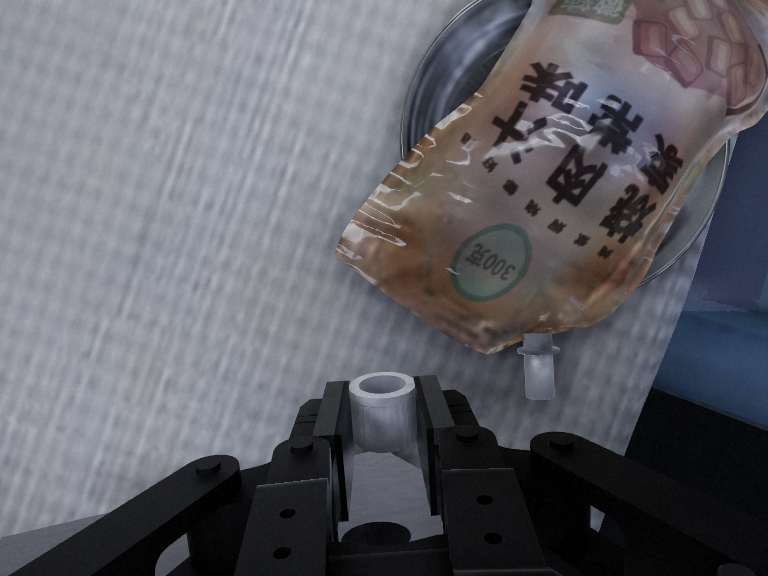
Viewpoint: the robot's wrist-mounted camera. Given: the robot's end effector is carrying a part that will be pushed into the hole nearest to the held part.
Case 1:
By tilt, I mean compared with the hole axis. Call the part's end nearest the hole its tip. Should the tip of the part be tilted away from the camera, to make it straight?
No
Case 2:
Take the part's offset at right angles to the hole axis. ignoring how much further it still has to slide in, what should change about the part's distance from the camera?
make it closer
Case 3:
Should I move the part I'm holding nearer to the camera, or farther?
I should move it nearer.
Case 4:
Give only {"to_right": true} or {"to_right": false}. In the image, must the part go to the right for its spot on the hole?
{"to_right": false}
